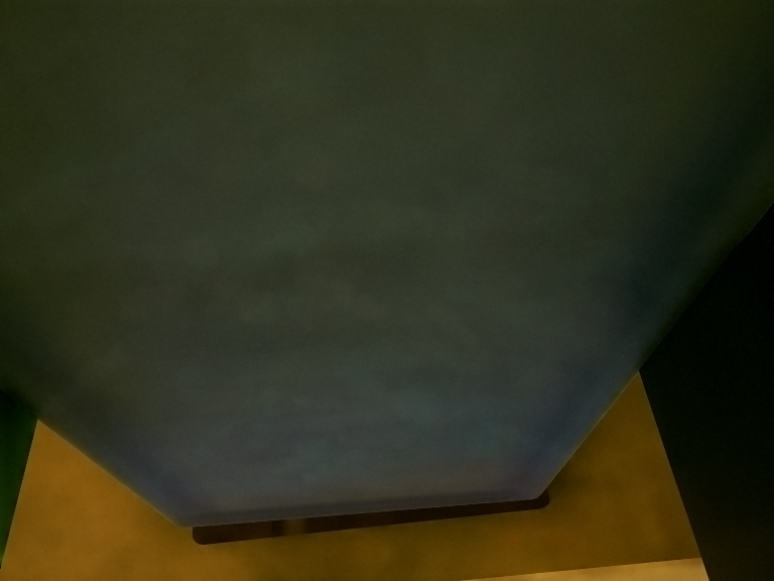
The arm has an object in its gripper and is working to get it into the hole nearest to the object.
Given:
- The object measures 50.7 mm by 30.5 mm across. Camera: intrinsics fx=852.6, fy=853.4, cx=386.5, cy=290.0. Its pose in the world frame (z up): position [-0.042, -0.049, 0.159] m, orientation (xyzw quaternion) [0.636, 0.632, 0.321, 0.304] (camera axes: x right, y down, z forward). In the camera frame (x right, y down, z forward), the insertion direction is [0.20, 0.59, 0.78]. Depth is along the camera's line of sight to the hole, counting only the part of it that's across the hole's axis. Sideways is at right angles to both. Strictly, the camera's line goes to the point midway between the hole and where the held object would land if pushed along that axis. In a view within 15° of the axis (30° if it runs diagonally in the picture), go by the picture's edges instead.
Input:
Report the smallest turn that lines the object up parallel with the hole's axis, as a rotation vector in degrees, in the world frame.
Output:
[3, -12, 11]
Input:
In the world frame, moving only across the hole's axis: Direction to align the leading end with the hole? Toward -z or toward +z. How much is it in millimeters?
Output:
1.9 mm -z
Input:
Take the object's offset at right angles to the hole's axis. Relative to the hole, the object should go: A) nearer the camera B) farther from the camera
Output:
B
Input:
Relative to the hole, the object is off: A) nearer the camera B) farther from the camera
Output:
A
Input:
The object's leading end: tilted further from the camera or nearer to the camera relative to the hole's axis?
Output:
Further
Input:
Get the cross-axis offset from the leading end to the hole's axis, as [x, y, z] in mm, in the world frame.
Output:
[0.0, -0.1, -1.9]
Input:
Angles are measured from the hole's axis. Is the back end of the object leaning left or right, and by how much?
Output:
Right, 5°
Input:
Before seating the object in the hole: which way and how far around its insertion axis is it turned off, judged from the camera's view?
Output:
counterclockwise 2°
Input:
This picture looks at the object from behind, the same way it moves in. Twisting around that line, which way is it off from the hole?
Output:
Counterclockwise.
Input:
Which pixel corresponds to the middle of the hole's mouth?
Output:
(365, 425)
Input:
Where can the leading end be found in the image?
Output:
(352, 408)
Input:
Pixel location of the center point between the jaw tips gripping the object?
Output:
(327, 154)
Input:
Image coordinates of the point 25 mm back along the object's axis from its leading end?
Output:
(344, 344)
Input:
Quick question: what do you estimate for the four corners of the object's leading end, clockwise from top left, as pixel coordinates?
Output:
(178, 323), (512, 299), (543, 500), (172, 530)
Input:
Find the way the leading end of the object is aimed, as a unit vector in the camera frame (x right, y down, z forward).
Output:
[0.00, 0.42, 0.91]
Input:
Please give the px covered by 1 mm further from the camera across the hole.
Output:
5.7
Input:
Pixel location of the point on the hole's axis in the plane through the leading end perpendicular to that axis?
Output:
(352, 396)
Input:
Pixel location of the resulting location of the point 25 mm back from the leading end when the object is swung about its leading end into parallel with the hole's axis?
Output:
(305, 307)
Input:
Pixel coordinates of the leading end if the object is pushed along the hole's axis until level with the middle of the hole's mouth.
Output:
(365, 436)
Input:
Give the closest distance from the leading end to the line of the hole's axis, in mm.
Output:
1.9
